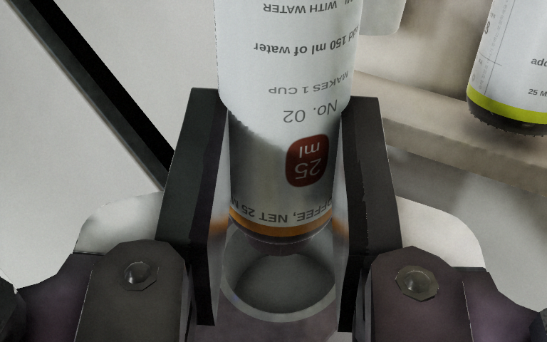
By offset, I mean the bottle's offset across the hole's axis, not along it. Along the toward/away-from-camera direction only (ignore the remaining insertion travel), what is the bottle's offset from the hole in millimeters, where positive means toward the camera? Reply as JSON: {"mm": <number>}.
{"mm": -1.7}
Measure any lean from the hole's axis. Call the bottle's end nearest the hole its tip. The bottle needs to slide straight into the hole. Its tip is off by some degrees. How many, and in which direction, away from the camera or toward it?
9 degrees, toward the camera.
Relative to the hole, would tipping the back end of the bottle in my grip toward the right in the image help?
No
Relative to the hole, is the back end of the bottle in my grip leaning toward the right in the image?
Yes
